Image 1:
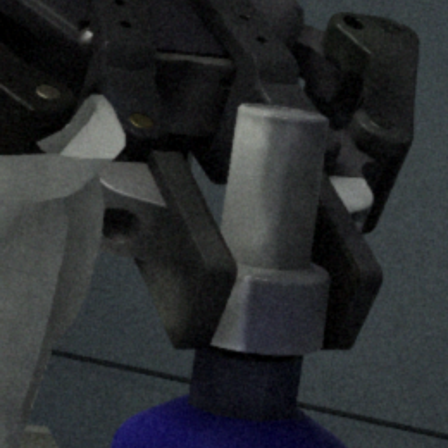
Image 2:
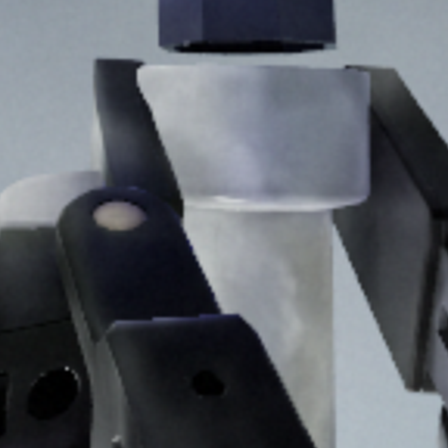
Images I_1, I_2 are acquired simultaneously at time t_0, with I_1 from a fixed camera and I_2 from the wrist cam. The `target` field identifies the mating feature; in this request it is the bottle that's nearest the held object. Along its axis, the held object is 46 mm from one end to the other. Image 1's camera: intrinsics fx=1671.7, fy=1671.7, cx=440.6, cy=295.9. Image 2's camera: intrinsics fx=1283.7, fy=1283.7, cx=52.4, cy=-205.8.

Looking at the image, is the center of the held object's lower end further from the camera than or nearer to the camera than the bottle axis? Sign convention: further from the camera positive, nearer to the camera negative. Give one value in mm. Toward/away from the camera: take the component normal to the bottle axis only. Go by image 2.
0
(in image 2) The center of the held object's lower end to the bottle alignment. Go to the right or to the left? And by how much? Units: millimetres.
0 mm
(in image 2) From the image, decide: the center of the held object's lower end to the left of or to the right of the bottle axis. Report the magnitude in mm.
0 mm
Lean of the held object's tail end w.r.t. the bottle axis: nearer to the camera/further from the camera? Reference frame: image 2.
further
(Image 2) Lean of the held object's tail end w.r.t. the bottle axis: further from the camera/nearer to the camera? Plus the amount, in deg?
2° further
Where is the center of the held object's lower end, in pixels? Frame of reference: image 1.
(252, 336)
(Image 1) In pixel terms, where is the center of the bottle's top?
(250, 350)
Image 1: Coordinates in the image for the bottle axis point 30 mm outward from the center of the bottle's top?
(271, 204)
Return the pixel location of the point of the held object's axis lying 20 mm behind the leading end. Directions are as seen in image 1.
(266, 240)
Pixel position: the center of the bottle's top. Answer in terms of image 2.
(249, 48)
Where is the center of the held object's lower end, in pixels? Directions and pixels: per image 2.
(251, 70)
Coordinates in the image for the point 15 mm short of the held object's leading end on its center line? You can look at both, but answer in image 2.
(253, 195)
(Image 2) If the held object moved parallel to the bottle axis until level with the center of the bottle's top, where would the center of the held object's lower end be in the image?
(250, 47)
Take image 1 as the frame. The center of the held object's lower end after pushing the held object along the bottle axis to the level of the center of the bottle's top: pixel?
(250, 349)
